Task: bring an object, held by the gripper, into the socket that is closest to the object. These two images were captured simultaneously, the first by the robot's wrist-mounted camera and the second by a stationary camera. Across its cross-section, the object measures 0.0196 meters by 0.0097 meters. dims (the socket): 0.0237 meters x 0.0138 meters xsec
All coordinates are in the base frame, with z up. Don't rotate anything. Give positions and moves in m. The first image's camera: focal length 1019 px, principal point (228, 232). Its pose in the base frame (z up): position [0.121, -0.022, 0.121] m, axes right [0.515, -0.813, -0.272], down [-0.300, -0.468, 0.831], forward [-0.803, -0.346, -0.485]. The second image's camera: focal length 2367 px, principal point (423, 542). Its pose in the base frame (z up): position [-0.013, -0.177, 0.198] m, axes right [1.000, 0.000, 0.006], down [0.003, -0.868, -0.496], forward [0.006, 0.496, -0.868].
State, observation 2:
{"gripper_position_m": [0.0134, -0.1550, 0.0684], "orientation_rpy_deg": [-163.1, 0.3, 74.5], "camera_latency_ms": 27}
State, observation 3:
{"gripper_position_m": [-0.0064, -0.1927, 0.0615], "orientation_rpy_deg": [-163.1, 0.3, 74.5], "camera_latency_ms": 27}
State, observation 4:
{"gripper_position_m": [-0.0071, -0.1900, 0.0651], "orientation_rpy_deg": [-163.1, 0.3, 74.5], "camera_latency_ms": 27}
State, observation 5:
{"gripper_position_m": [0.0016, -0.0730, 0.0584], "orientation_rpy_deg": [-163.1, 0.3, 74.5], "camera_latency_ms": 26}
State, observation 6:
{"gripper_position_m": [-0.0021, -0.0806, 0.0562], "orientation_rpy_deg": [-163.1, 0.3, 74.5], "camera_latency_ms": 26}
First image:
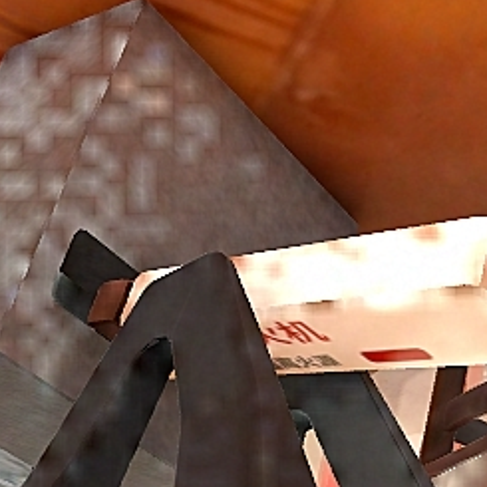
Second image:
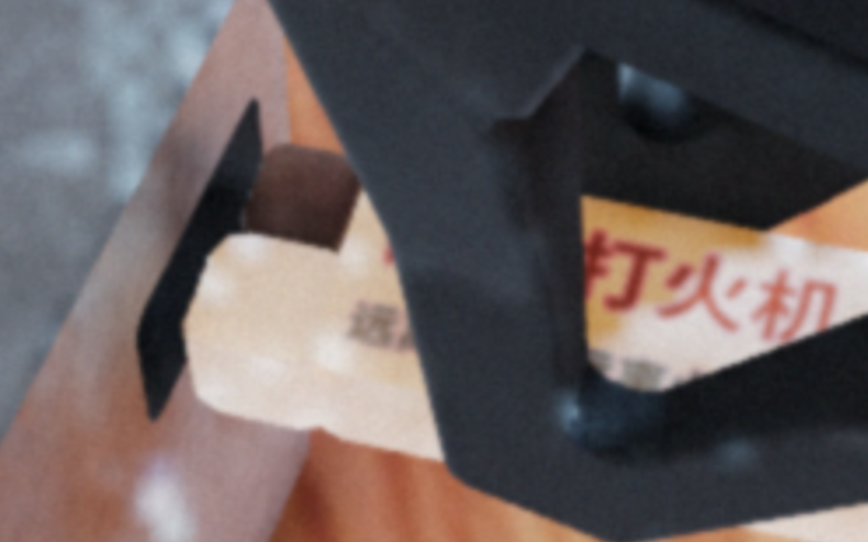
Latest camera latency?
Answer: 26 ms
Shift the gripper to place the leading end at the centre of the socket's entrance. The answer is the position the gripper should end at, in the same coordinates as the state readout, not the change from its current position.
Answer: [-0.0038, -0.0764, 0.0515]
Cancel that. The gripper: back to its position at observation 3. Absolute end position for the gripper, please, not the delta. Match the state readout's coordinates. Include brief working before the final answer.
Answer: Now at [-0.0021, -0.0806, 0.0562]
Move by [-0.0043, -0.1121, 0.0053]
x: -0.0021 - 0.0043 = -0.0064
y: -0.0806 - 0.1121 = -0.1927
z: 0.0562 + 0.0053 = 0.0615
So: [-0.0064, -0.1927, 0.0615]
